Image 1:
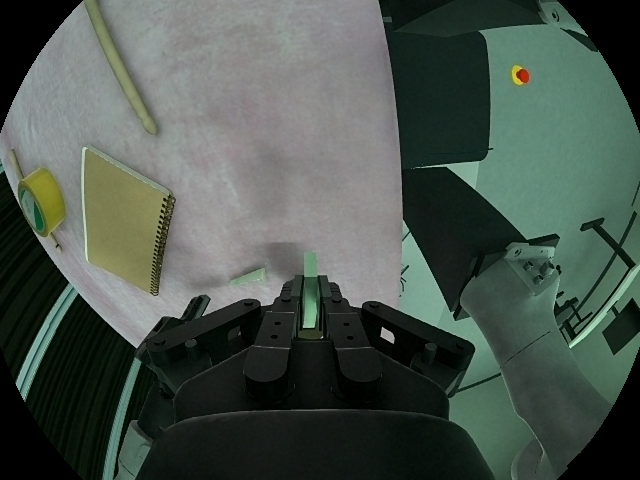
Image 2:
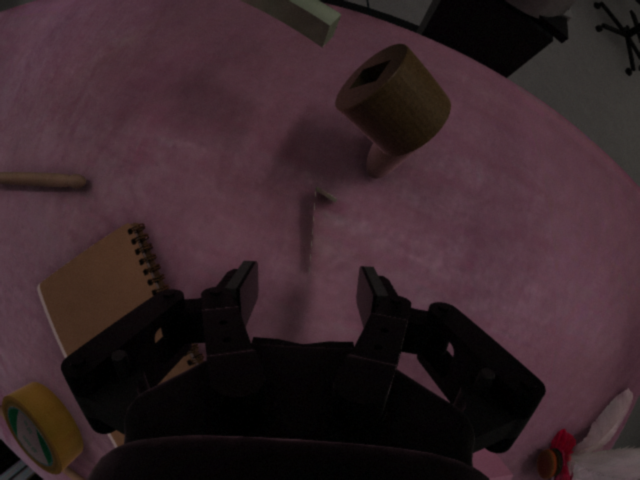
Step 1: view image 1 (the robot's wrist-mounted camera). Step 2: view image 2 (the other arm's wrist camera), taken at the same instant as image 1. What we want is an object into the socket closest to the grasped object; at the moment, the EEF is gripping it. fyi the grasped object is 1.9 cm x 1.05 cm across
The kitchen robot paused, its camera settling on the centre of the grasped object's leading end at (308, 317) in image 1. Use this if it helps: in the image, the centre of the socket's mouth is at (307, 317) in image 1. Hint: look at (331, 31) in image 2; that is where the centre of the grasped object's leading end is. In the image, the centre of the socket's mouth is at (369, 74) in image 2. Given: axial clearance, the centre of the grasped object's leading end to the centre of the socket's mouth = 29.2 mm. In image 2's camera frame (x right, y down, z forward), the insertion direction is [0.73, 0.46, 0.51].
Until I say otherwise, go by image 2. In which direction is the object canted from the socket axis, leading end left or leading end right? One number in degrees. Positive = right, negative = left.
+10
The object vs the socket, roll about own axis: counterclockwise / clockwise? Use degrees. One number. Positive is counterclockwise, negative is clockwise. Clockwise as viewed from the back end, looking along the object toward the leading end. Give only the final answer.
+1
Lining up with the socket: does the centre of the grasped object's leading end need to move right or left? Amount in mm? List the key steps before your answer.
Leading end at (331, 31), socket at (369, 74)
Gap along the axis ≈ 29.2 mm
Pushed straight in, it lands at (373, 71)
Its miss has a component of 5.6 px right
Scale that way ≈ 1.92 px/mm
Offset = 5.6 / 1.92 = 2.9 mm
=> left, 2.9 mm
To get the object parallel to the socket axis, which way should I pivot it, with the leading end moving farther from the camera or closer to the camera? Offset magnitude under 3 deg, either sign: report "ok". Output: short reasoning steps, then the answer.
If it were straight, the object would be seen about 83° from end-on
It's seen about 102° from end-on
Its back end leans 102 - 83 = 19° farther from the camera, so its leading end points closer to the camera
=> farther
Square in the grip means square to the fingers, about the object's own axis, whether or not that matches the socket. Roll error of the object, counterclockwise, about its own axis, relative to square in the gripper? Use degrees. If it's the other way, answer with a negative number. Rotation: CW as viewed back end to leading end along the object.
+2
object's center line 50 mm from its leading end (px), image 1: (309, 287)
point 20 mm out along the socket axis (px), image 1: (306, 315)
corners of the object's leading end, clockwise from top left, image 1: (302, 308), (313, 308), (314, 327), (303, 327)
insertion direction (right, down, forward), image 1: [-0.03, 0.40, 0.91]
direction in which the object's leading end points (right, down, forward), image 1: [-0.06, 0.70, 0.71]
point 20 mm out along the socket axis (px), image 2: (341, 47)
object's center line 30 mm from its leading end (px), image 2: (279, 2)
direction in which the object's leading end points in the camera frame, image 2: [0.82, 0.55, 0.17]
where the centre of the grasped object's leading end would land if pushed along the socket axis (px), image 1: (308, 320)
